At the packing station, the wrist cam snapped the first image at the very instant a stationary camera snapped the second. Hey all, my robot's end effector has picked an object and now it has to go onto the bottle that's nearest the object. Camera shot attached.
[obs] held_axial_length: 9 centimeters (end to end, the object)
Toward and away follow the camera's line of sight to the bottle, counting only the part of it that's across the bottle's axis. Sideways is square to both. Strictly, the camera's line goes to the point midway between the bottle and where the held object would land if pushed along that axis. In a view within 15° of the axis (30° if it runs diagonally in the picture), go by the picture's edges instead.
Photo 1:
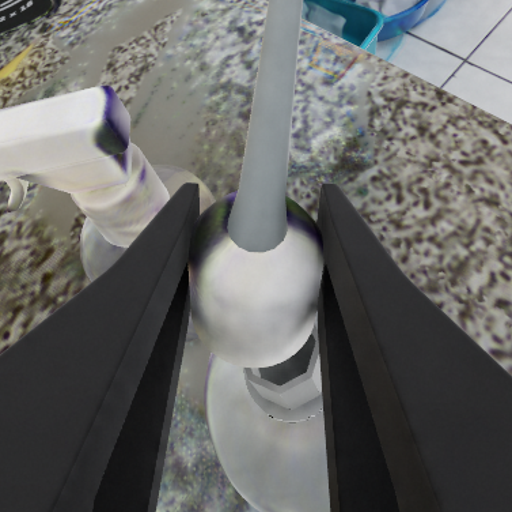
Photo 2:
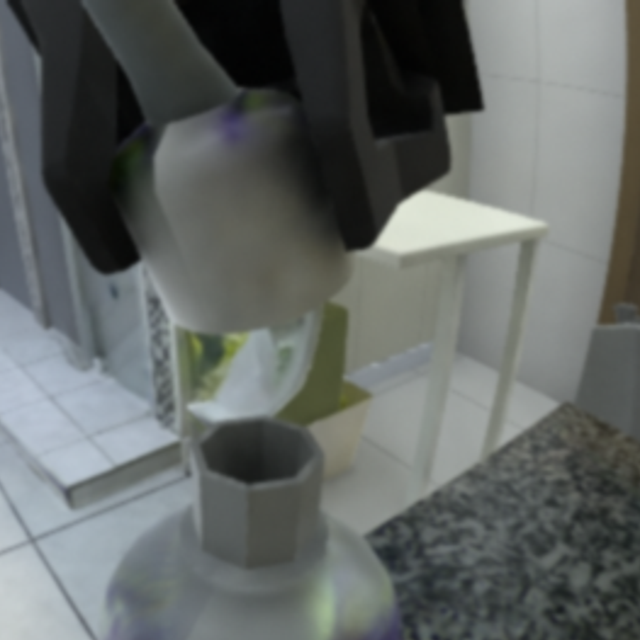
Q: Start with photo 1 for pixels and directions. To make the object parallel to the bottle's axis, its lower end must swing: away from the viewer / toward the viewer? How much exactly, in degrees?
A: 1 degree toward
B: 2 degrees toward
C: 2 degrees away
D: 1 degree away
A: C
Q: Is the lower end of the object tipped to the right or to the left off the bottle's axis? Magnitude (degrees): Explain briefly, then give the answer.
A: Lower end at [253, 302]
50 mm back along its center line: [264, 110]
If it were straight, that would be at [174, 166]
The difference has a component of 107.4 px to the right
At about 6.93 px/mm, that's 107.4 / 6.93 = 15.5 mm
Its back end leans asin(15.5 / 50) = 18° that way, so its lower end points to the left
Final answer: left, 18 degrees
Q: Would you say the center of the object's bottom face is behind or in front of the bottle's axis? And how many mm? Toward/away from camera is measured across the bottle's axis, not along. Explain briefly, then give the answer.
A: Photo 1: lower end at [253, 302], bottle at [278, 342]
Photo 2: lower end at [258, 276], bottle at [257, 449]
Let g be the gap along the axis, d the offset away from photo 1's camera, and s the offset to the right in photo 1
s ≈ -0.4 mm
In photo 1 it looks 8.6 mm out along the axis: 0.34 g + 0.94 d = 8.6
In photo 2 it looks 21.7 mm out along the axis: 0.83 g - 0.51 d - 0.24 s = 21.7
Solving: g = 25.9 mm, d = -0.2 mm
Final answer: in front, 0.2 mm
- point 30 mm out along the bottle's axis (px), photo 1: [250, 292]
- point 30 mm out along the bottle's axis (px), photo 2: [255, 246]
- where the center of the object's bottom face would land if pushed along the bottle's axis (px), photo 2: [258, 448]
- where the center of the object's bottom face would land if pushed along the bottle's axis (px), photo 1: [277, 344]
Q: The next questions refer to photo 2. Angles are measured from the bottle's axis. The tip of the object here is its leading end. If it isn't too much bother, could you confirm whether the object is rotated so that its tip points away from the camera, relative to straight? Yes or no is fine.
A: Yes
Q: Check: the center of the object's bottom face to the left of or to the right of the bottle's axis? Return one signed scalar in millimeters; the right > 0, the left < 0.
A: +0.3
